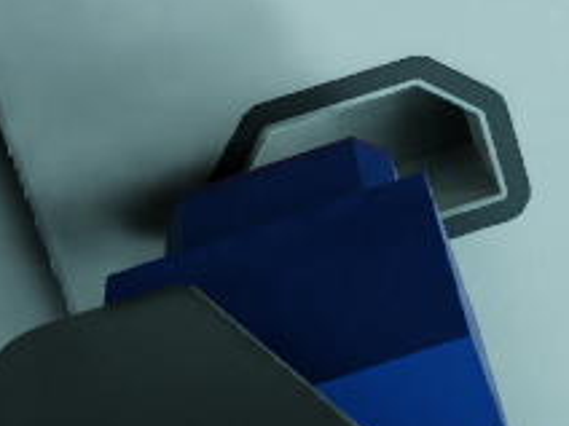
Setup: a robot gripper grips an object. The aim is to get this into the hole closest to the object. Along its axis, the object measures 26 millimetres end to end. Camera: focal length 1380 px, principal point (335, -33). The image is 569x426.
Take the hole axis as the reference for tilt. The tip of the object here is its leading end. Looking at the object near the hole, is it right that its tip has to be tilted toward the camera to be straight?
No

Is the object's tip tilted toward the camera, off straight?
Yes.

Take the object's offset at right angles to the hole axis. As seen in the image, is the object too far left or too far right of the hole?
Too far left

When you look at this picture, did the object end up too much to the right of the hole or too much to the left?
left

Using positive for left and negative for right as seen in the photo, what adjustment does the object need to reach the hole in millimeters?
-6.0 mm
